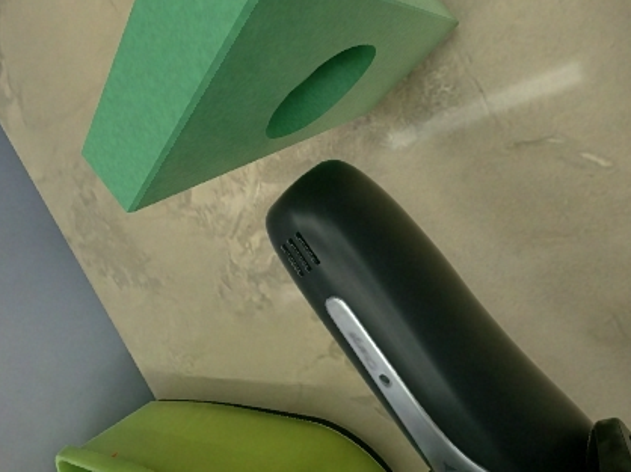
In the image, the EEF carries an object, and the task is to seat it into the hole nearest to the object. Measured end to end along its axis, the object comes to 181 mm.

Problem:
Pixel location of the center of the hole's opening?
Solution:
(321, 94)
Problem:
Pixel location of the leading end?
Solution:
(295, 182)
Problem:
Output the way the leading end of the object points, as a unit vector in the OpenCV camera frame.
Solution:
[-0.66, -0.75, 0.05]
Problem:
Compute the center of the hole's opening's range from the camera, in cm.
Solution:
8.7 cm
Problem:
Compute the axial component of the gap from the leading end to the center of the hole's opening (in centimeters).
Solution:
1.1
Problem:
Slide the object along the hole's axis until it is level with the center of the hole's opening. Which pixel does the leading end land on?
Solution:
(268, 148)
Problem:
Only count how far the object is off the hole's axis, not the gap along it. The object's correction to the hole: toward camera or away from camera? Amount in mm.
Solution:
Toward camera, 7 mm.
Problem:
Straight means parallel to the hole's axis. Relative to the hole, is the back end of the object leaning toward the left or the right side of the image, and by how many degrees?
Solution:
Toward the right side, 2 degrees
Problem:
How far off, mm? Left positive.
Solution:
19 mm
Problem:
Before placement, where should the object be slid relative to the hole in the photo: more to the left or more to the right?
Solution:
It should be slid more to the right.
